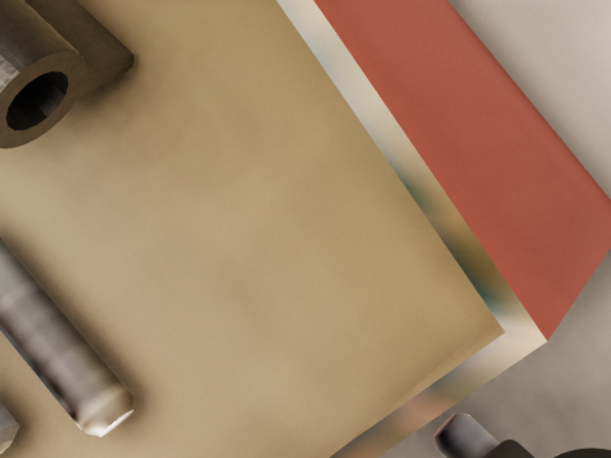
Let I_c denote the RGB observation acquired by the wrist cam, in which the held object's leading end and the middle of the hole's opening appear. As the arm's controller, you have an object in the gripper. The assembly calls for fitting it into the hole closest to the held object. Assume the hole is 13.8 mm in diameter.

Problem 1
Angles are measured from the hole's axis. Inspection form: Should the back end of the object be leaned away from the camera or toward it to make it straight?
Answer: The back end should be leaned 7° toward the camera.

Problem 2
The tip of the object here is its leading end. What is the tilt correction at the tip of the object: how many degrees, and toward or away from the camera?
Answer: 7° away from the camera

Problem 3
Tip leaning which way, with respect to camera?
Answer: Toward the camera.

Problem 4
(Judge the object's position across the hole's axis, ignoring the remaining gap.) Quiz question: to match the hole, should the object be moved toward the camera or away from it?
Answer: Toward it

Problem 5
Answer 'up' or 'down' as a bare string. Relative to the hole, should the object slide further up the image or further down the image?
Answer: down

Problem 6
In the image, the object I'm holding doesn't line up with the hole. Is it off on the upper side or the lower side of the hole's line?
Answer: upper

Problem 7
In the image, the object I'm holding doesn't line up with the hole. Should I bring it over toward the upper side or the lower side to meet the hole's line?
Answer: lower
